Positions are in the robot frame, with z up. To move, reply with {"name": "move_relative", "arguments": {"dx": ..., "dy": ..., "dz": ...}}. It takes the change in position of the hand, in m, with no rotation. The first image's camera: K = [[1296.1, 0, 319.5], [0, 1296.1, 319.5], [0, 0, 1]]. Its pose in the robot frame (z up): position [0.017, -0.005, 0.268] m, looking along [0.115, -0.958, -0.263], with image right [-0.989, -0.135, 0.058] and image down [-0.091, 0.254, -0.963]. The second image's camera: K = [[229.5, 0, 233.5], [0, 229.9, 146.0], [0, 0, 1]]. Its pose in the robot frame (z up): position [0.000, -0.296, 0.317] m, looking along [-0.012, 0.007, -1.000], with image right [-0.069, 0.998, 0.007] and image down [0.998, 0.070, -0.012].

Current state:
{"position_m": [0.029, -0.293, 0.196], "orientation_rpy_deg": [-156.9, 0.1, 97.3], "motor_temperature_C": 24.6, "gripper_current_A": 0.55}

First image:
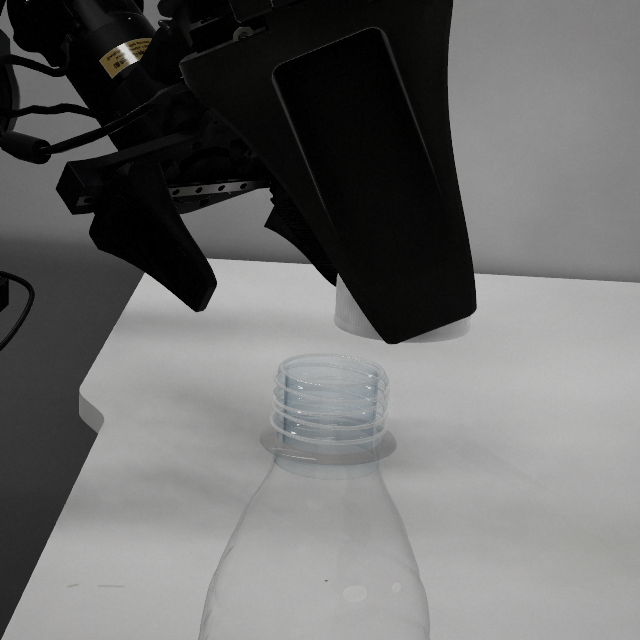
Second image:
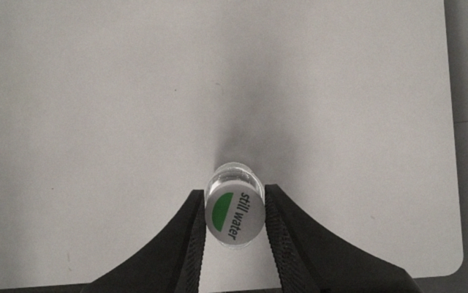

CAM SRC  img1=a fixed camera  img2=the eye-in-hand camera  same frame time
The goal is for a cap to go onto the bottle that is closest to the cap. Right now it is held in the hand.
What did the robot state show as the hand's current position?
[0.029, -0.293, 0.196]
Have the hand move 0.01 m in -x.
{"name": "move_relative", "arguments": {"dx": -0.010, "dy": 0.000, "dz": 0.000}}
